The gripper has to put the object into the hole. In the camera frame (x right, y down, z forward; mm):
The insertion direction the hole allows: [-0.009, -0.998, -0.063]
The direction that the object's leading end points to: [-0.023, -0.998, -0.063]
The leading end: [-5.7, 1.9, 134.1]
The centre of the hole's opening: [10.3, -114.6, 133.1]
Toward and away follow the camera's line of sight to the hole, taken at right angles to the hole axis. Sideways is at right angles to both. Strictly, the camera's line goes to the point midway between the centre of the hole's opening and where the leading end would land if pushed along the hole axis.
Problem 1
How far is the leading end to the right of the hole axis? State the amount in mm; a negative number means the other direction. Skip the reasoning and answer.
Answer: -17
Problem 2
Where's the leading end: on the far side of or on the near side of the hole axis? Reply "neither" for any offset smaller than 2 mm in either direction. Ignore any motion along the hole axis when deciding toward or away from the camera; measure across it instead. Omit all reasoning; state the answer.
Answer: Near side
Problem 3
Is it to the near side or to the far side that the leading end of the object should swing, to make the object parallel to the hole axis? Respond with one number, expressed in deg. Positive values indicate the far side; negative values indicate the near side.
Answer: 0
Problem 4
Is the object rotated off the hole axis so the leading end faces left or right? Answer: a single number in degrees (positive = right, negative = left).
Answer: -1
